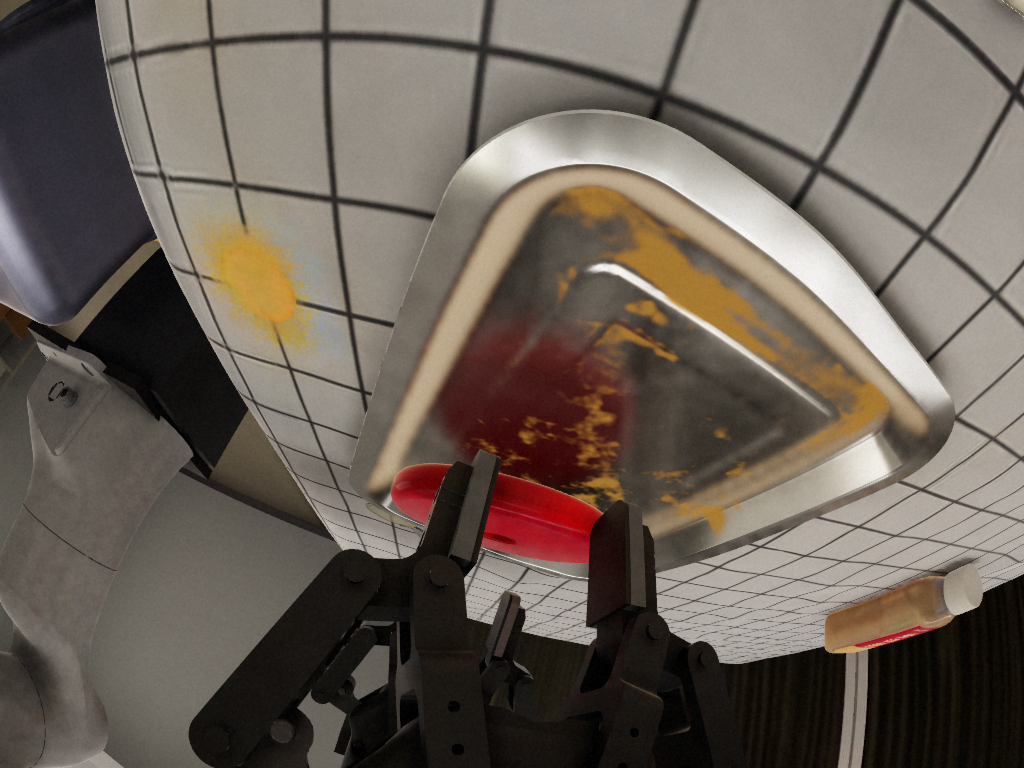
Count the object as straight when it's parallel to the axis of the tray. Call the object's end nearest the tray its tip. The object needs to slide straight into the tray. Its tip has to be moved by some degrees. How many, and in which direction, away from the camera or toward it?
9 degrees, away from the camera.
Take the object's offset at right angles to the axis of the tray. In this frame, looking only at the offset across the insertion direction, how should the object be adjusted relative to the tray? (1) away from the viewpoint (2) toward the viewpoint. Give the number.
2
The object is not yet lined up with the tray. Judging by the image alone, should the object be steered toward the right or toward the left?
Toward the right
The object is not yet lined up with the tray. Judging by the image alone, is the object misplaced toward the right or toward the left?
Toward the left
